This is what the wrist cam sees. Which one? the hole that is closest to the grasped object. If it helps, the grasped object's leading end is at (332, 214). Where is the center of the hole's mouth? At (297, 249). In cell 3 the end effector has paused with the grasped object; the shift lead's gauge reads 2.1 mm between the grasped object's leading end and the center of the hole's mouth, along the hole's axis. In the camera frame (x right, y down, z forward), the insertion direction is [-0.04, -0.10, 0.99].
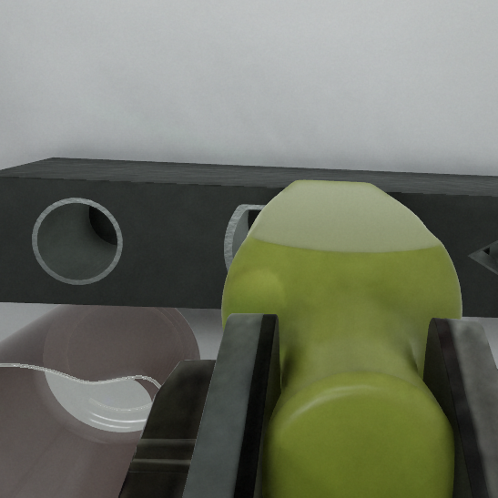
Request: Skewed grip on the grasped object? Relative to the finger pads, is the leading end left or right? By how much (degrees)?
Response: left, 1.0 degrees
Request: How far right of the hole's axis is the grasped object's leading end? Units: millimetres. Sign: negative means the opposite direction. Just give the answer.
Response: 11.4
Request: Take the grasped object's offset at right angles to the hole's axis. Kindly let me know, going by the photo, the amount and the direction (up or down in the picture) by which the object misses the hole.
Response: Up, 12.2 mm
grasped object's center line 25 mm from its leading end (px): (334, 235)
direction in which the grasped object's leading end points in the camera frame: [-0.04, -0.11, 0.99]
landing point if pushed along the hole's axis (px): (331, 213)
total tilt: 0.2 degrees
